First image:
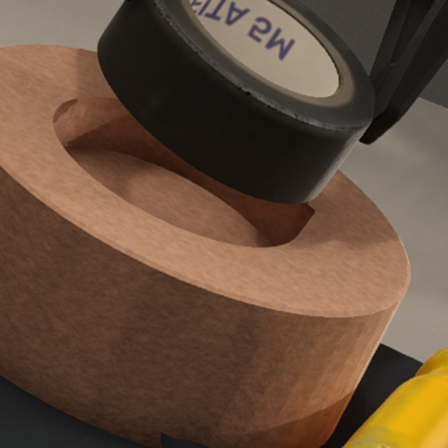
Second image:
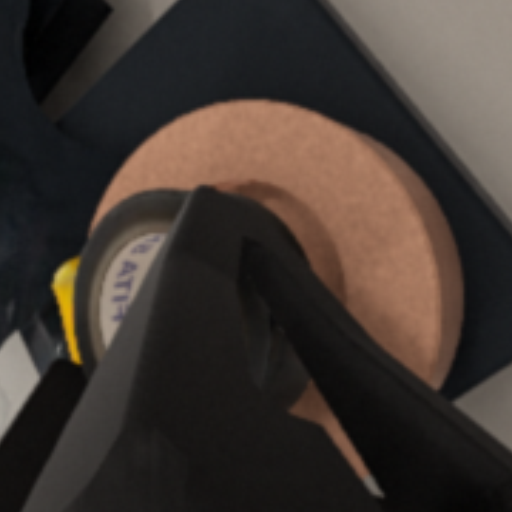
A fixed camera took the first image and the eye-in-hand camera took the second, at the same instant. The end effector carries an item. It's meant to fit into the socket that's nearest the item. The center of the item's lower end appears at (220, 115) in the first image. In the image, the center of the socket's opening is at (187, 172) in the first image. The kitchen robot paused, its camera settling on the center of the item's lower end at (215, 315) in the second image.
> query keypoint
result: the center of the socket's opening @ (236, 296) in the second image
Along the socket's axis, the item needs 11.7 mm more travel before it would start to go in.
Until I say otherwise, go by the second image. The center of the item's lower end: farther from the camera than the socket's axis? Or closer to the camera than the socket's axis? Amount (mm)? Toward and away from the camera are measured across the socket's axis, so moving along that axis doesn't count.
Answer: 0.2 mm closer

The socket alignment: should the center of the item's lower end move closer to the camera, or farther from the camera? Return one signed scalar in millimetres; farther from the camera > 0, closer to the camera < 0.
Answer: +0.2

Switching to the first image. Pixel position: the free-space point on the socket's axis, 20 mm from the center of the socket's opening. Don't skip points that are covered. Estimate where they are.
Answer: (233, 79)

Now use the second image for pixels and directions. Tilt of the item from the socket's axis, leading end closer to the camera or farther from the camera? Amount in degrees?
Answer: 9.2° closer

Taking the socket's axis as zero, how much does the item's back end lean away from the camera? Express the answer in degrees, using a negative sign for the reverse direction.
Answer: +9.2

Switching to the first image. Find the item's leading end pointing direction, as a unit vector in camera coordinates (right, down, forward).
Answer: [-0.53, 0.74, 0.42]

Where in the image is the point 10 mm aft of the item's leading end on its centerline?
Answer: (250, 73)

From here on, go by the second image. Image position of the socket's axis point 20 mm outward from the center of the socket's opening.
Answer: (191, 306)

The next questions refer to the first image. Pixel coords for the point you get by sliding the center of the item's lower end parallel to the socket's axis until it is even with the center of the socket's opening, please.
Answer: (194, 169)

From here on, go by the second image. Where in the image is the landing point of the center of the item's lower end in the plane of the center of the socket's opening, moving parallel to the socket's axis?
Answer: (240, 308)

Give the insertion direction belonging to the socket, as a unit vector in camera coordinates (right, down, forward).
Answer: [0.42, 0.11, 0.90]

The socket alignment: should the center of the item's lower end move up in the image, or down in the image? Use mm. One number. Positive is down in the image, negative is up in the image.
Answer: -2.9

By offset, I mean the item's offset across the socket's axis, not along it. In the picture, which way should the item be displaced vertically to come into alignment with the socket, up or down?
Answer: Up
